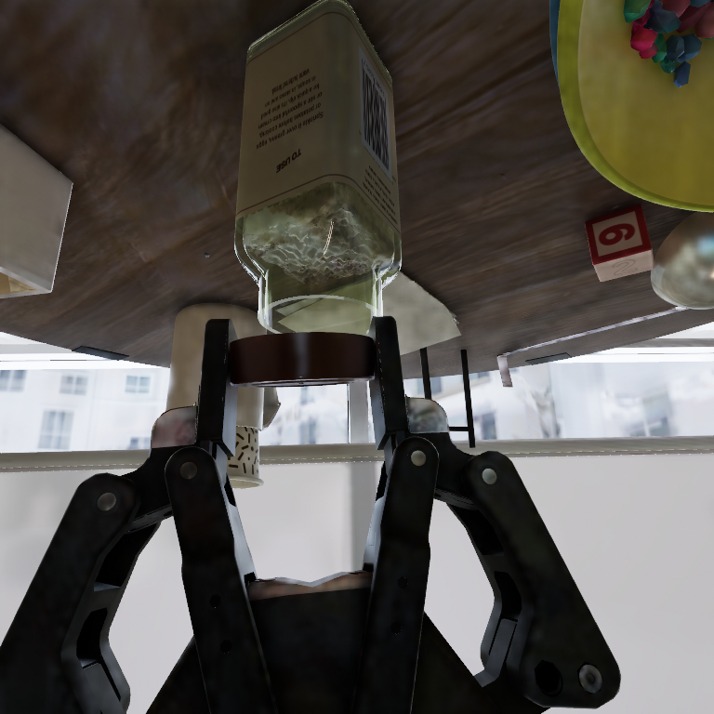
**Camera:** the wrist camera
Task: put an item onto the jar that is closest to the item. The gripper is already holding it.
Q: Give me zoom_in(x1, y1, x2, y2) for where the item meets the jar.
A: zoom_in(180, 220, 450, 490)
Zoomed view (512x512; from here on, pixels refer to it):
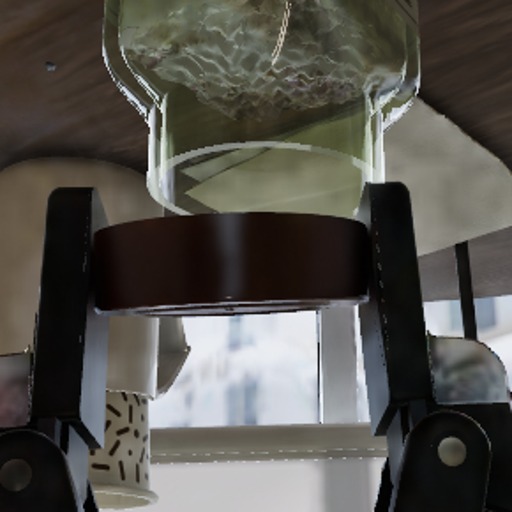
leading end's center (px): [232, 233]
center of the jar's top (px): [267, 191]
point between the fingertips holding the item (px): [230, 202]
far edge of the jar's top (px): [265, 229]
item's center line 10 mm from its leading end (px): [234, 294]
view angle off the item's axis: 82 degrees
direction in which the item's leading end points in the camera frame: [-0.05, -0.99, 0.10]
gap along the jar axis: 6.3 mm
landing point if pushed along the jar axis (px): [232, 197]
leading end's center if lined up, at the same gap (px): [267, 227]

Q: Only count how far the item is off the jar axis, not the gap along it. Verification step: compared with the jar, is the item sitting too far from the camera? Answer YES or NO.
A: YES

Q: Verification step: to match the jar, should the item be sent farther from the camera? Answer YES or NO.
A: NO

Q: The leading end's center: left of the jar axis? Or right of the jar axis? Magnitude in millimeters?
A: 5.7 mm left

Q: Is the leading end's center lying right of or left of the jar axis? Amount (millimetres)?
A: 5.7 mm left

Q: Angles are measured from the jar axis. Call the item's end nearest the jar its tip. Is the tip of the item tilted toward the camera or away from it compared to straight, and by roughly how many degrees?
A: Toward the camera, 11°

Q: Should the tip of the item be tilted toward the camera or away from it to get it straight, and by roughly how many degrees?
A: Away from the camera, 11°
